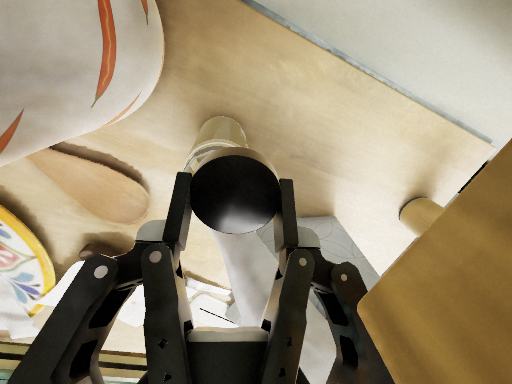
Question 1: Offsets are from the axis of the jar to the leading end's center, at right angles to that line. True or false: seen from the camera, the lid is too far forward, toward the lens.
True
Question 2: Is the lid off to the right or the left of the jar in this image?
The right
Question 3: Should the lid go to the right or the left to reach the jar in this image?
The left
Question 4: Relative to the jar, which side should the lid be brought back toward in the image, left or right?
Left
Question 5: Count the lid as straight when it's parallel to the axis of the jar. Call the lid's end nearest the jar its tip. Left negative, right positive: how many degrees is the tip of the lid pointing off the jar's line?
3.5°
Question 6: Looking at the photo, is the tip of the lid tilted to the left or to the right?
To the right.
